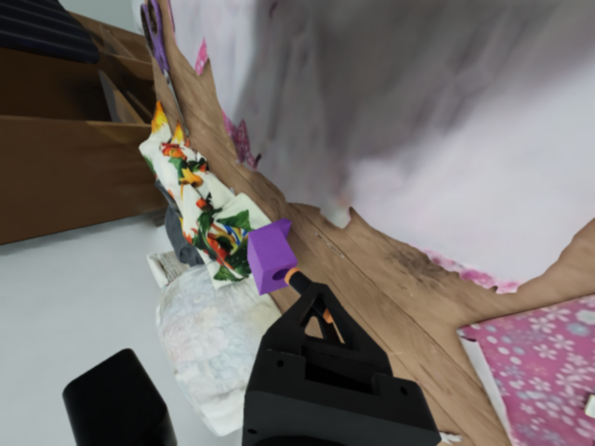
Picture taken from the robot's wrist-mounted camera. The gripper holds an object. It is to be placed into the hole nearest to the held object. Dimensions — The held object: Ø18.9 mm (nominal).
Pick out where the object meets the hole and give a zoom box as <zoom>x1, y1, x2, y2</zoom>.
<zoom>250, 250, 360, 360</zoom>
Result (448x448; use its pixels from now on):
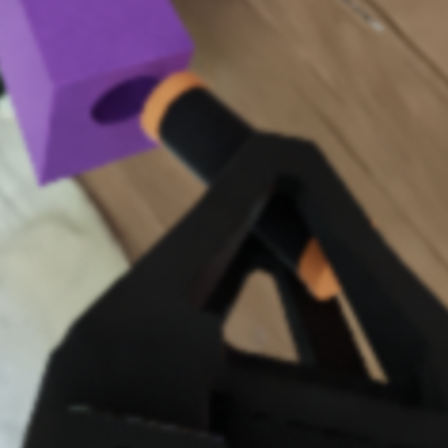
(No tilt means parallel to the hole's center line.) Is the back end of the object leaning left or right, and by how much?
Right, 19°
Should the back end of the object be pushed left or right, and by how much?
Left, 19°
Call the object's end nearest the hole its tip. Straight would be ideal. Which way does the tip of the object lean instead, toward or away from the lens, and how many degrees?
Away from the lens, 8°
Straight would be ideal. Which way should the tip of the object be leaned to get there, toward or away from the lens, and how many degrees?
Toward the lens, 8°
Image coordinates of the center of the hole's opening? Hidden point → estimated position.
(127, 100)
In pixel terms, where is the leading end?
(169, 102)
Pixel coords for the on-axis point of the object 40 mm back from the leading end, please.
(286, 206)
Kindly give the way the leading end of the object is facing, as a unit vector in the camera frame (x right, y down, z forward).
[-0.67, -0.39, 0.63]
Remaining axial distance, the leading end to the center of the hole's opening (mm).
5.6 mm
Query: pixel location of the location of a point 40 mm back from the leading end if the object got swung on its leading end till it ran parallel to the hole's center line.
(243, 252)
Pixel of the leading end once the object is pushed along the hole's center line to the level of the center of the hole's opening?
(160, 84)
